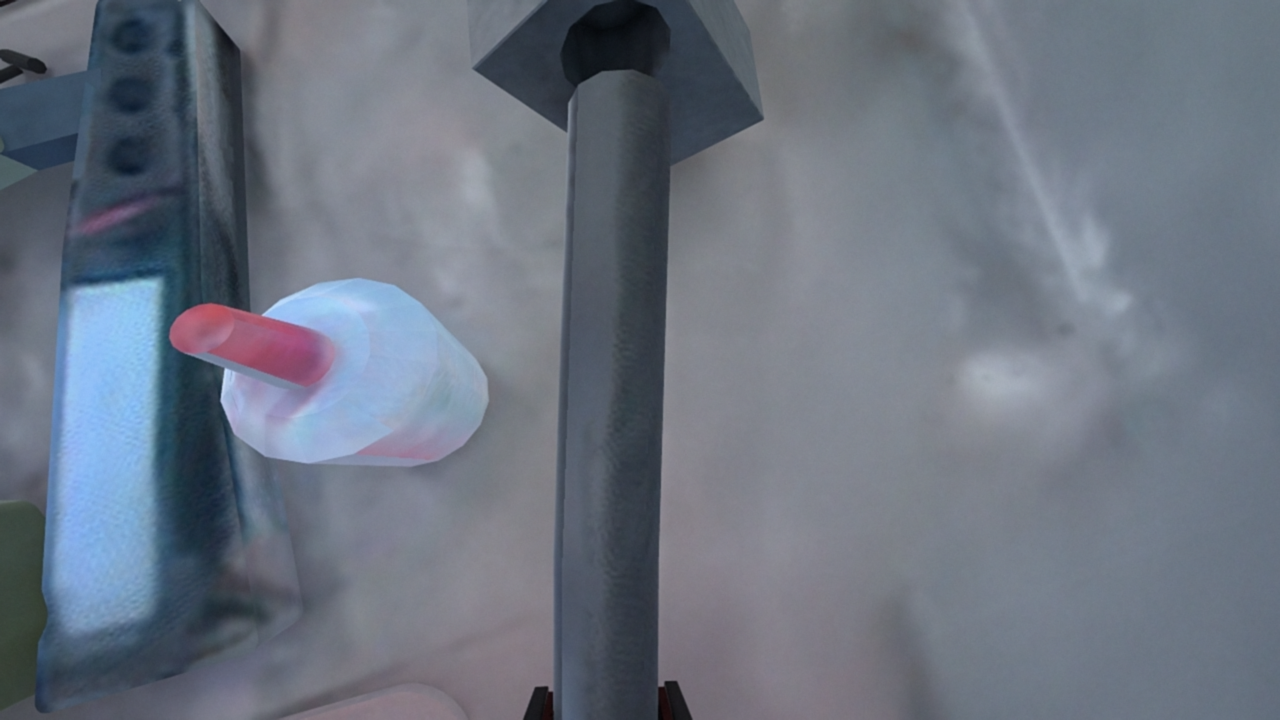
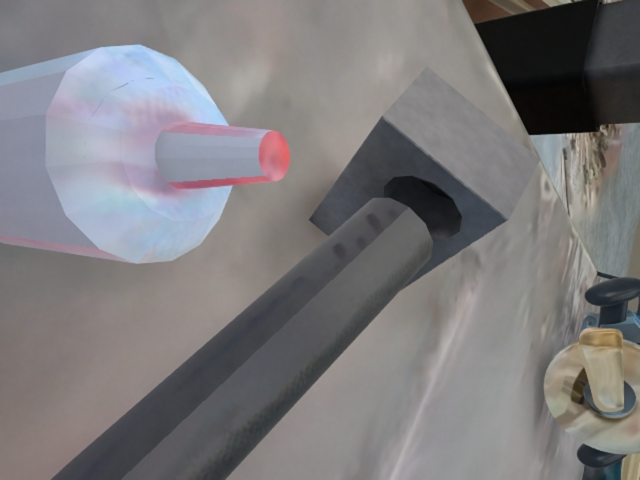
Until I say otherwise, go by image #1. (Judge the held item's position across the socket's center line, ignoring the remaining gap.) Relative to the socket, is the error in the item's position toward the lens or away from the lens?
Away from the lens
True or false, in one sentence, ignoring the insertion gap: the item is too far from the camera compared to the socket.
True, it is too far from the camera.
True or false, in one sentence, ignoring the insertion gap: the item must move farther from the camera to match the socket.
False, it must not move farther from the camera.
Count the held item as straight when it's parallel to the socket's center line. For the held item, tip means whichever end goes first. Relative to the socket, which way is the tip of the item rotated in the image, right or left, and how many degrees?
Right, 8 degrees
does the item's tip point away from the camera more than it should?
no
